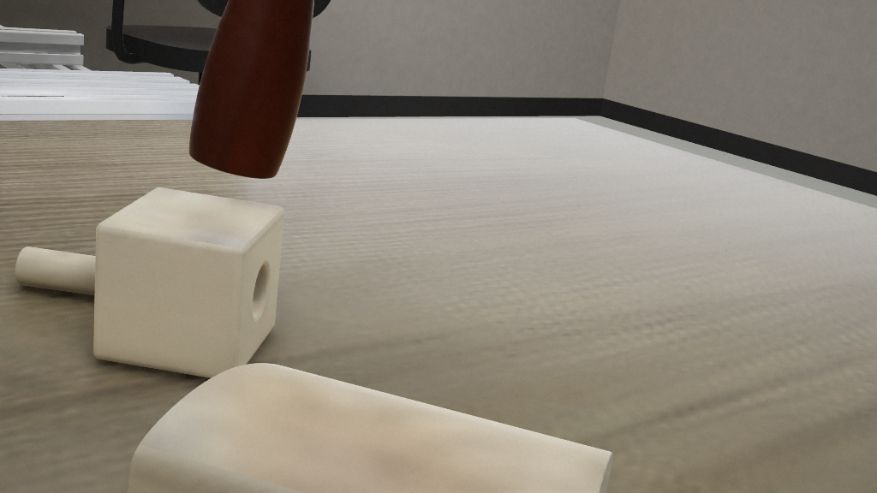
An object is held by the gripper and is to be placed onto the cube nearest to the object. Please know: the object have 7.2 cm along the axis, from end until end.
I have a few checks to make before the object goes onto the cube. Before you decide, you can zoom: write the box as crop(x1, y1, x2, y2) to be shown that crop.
crop(0, 0, 450, 450)
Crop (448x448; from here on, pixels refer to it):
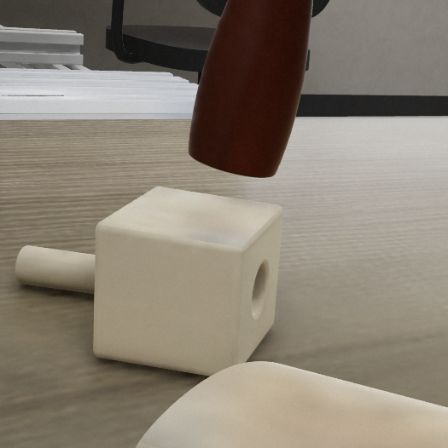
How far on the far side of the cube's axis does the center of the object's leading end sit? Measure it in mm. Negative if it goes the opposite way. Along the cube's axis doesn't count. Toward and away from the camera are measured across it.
-5
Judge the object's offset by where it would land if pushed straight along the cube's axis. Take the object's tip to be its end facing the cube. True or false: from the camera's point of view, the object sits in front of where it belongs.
True
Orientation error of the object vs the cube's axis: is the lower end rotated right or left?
Left
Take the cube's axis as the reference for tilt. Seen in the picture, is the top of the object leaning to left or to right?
right
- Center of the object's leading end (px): x=231, y=165
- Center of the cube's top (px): x=196, y=211
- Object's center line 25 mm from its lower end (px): x=262, y=39
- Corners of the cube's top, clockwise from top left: x=94, y=219, x=155, y=184, x=285, y=204, x=243, y=243
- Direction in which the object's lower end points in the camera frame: [-0.28, 0.93, 0.22]
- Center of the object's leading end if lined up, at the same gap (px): x=199, y=156
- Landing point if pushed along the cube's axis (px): x=227, y=220
